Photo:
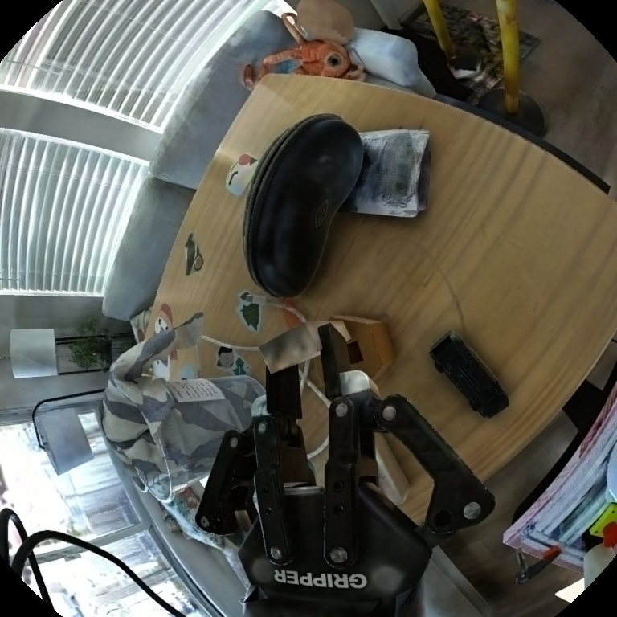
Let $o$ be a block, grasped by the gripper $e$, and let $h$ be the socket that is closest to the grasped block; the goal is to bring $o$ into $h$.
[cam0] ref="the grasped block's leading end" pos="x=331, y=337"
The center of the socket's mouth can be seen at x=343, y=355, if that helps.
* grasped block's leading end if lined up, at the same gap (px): x=339, y=357
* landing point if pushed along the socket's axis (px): x=335, y=337
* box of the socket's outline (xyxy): [324, 339, 363, 371]
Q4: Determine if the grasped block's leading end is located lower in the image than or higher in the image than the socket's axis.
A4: higher
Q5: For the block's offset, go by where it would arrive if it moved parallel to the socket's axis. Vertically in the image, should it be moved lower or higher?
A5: Lower
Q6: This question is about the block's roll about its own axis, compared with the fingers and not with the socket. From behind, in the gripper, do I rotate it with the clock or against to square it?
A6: with
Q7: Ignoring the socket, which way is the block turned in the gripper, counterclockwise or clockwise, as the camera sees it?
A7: It's turned counterclockwise in the gripper.
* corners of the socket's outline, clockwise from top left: x=324, y=350, x=356, y=339, x=363, y=361, x=330, y=371
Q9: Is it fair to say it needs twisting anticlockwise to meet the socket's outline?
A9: No
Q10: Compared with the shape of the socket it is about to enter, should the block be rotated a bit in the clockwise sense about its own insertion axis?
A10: Yes
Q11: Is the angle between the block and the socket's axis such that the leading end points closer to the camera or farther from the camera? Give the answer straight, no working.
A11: farther
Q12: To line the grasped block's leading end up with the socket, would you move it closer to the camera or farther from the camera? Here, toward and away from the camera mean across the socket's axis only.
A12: closer
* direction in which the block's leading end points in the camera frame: [0.35, 0.04, 0.94]
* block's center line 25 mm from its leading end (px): x=320, y=340
